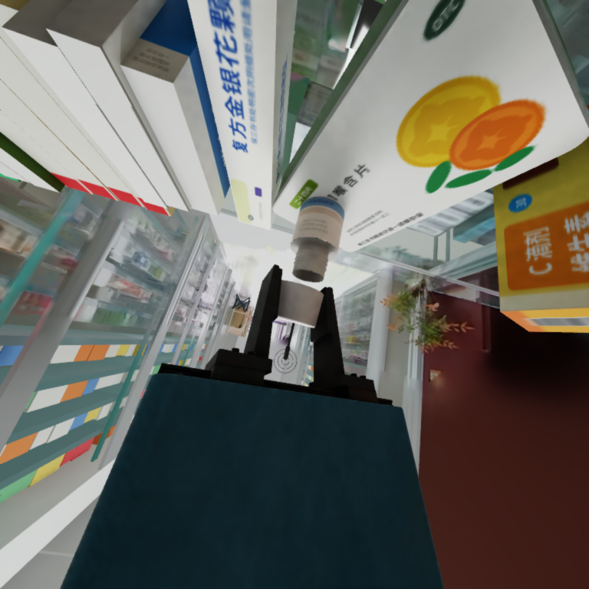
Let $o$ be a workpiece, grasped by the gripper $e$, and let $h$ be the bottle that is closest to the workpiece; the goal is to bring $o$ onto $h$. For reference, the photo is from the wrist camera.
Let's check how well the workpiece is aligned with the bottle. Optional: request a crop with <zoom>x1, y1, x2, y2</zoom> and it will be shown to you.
<zoom>240, 240, 340, 340</zoom>
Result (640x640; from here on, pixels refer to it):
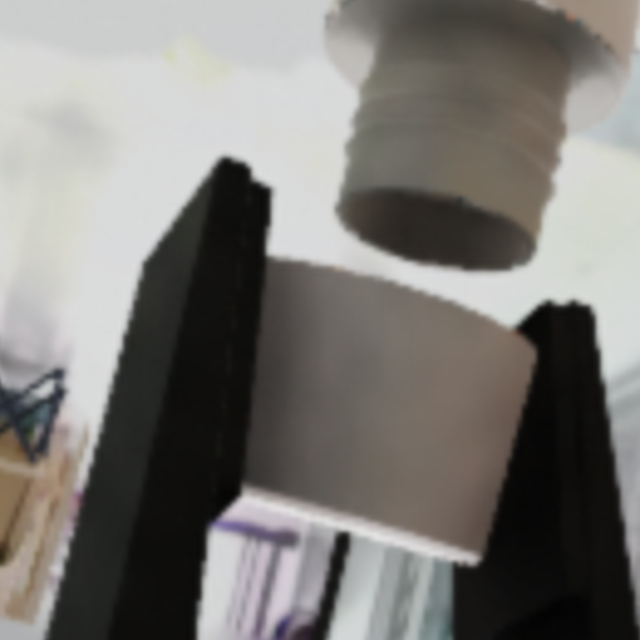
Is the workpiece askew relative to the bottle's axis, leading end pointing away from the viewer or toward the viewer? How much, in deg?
toward, 7°
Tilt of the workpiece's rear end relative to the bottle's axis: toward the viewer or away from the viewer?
away
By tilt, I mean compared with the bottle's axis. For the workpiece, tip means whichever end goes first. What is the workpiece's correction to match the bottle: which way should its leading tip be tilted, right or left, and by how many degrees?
Left, 3 degrees
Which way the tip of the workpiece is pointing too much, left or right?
It points too much to the right.
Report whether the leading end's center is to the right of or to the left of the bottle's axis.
left
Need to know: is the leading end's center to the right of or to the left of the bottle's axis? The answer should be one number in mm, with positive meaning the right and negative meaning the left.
-5
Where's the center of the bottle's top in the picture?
(434, 232)
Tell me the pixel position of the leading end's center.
(378, 312)
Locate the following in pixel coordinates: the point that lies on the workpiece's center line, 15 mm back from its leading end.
(345, 428)
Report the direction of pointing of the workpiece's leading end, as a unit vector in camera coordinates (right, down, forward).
[0.28, -0.95, 0.15]
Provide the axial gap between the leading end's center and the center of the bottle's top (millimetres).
12 mm
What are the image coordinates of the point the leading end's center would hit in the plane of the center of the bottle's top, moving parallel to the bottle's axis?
(399, 224)
